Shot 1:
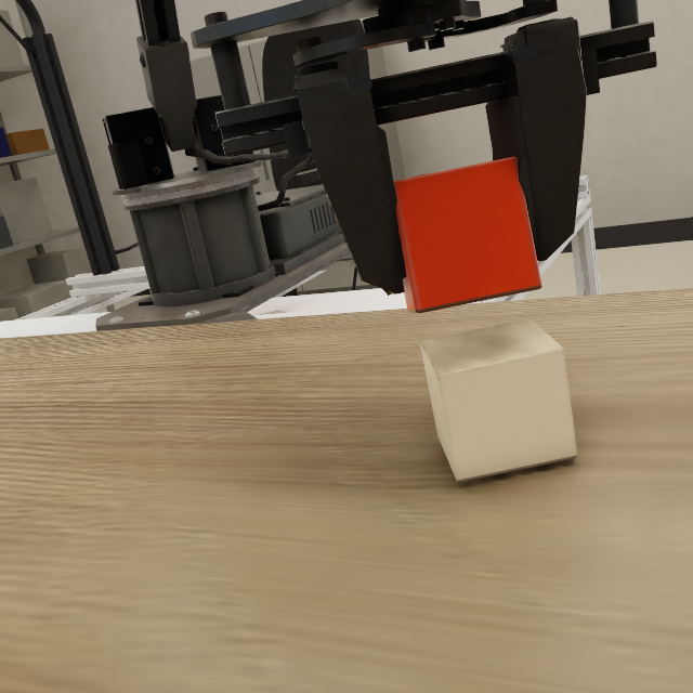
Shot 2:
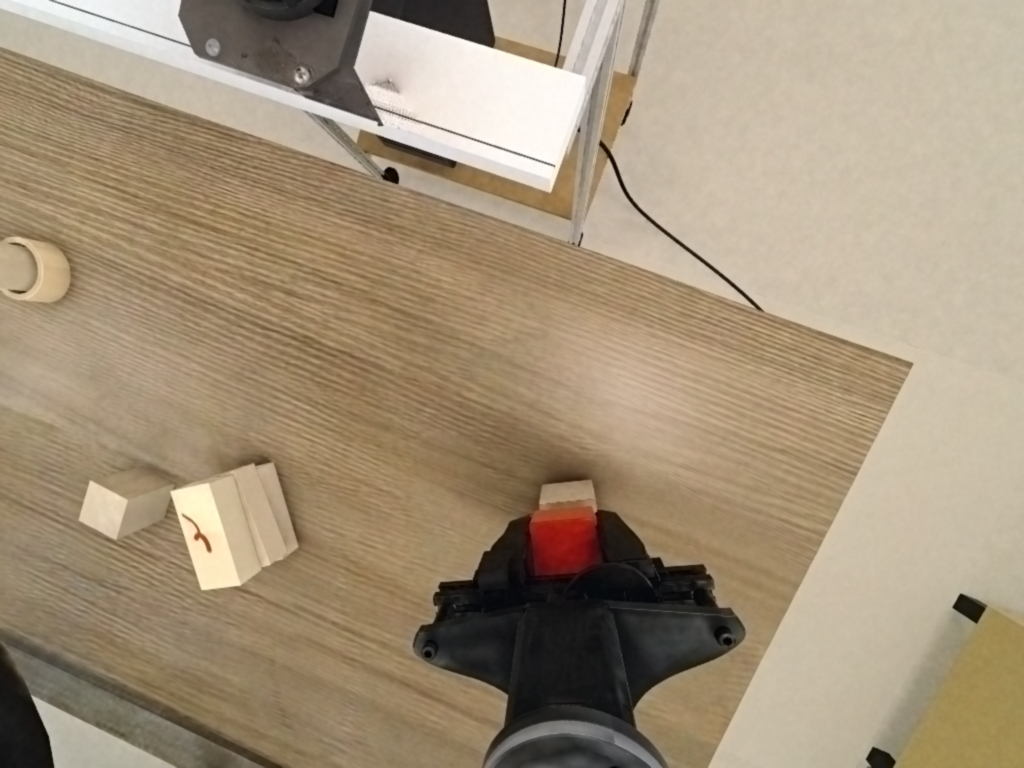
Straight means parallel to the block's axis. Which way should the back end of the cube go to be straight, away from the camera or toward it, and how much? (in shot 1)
Toward the camera, 14 degrees.
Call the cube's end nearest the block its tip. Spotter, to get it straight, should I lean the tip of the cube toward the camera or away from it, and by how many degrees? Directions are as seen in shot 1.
Away from the camera, 14°
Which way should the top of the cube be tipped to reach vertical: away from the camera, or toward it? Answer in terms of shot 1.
toward
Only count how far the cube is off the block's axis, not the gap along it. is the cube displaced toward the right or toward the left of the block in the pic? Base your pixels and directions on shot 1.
toward the left
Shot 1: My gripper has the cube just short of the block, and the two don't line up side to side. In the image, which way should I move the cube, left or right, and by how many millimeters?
Right, 2 mm
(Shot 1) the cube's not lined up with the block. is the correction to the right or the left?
to the right
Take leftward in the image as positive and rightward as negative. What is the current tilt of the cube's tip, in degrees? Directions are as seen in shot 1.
-2°
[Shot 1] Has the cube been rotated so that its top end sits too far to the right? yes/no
no
